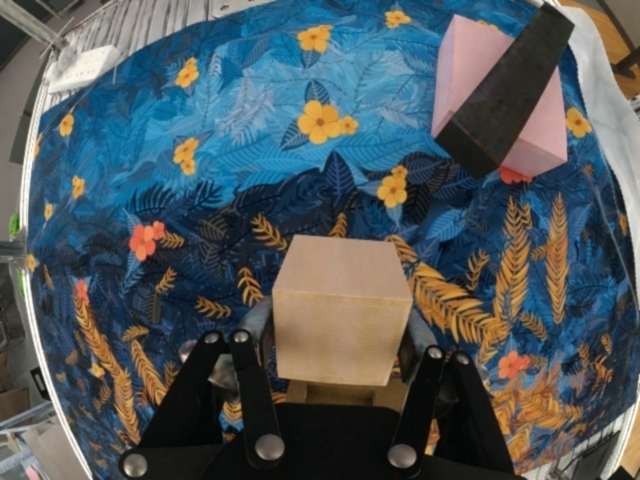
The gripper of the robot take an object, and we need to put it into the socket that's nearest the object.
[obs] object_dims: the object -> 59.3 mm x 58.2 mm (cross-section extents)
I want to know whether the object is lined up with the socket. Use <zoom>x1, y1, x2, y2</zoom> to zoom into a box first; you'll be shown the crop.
<zoom>140, 150, 470, 480</zoom>
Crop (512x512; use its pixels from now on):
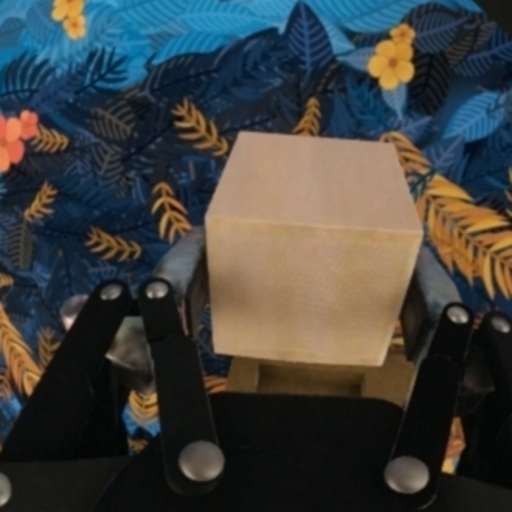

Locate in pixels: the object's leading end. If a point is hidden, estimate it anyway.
(301, 304)

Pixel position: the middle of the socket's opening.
(308, 411)

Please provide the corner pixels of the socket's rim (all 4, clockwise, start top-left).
(258, 363), (364, 372), (368, 462), (241, 452)

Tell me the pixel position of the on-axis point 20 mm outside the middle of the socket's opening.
(312, 390)

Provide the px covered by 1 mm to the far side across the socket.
1.5

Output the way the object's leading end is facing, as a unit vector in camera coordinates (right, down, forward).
[-0.05, 0.91, 0.41]

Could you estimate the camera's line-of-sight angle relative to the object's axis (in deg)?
44

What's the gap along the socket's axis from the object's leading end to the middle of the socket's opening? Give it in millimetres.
84 mm

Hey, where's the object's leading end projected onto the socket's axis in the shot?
(327, 300)

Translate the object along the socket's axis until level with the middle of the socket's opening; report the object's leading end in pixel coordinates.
(289, 415)

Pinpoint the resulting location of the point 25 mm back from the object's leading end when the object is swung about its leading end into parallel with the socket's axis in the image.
(306, 255)

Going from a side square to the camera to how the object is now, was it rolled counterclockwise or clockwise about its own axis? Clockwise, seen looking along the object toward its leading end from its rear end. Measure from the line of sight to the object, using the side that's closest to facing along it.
Counterclockwise

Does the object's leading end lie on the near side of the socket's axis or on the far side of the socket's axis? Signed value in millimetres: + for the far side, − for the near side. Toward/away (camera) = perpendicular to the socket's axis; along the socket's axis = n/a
-4

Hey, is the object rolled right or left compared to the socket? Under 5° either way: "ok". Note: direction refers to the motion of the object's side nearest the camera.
ok

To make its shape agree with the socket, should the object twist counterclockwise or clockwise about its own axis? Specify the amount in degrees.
1° clockwise

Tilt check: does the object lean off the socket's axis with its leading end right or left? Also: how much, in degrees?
1° left
